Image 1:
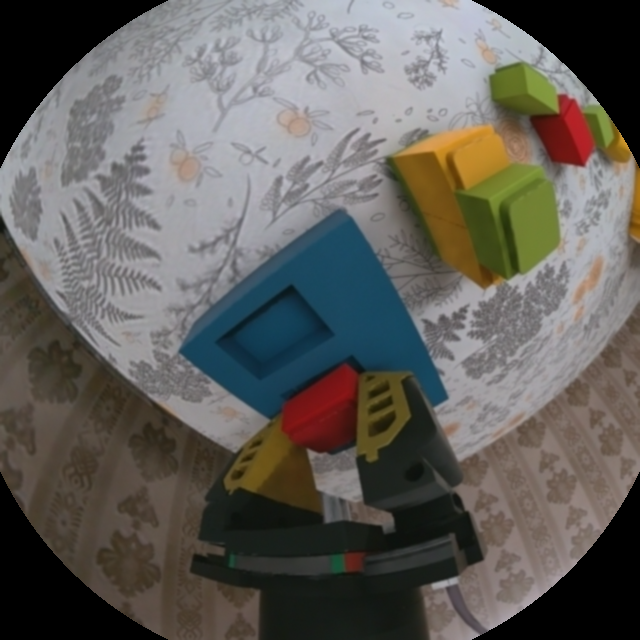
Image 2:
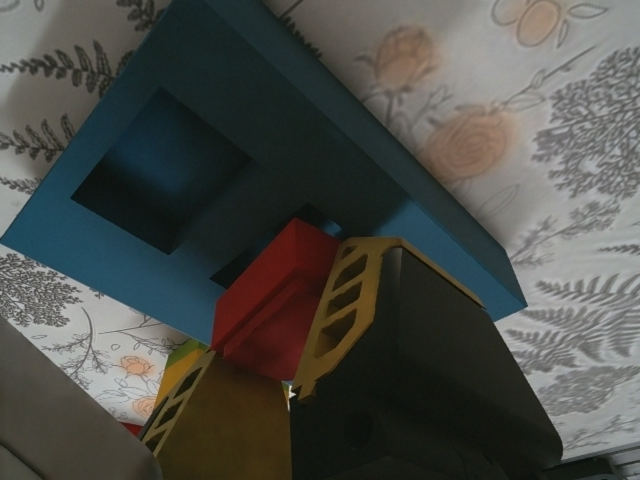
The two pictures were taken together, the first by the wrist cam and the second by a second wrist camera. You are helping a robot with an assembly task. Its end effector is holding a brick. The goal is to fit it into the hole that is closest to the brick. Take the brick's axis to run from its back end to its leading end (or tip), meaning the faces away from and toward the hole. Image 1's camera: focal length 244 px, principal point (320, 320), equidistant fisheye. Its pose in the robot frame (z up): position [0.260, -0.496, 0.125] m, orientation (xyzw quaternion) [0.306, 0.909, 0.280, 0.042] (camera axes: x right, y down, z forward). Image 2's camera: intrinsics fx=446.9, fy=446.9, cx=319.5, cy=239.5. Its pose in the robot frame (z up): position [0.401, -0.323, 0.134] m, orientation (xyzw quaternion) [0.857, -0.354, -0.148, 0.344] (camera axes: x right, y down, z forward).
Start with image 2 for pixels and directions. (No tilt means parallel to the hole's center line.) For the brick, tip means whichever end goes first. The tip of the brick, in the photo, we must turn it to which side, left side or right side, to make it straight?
right
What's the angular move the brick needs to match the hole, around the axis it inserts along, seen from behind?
8.1 degrees clockwise
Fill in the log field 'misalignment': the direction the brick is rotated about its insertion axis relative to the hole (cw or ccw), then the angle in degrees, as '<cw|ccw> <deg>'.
ccw 8.1
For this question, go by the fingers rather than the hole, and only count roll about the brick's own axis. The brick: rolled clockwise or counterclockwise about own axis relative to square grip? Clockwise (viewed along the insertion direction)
Counterclockwise
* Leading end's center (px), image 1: (330, 399)
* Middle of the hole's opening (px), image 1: (330, 391)
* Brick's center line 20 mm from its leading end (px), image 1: (332, 427)
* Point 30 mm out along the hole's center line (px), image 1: (337, 434)
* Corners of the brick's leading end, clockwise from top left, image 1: (282, 404), (345, 363), (379, 391), (319, 425)
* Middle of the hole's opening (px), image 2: (292, 269)
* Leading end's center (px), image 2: (292, 280)
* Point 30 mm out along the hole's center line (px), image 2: (286, 344)
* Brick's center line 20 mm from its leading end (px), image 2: (293, 330)
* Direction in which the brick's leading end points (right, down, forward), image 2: [-0.07, -0.70, 0.71]
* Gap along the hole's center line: 5 mm
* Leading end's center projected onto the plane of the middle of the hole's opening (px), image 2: (293, 268)
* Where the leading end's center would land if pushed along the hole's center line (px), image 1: (329, 392)
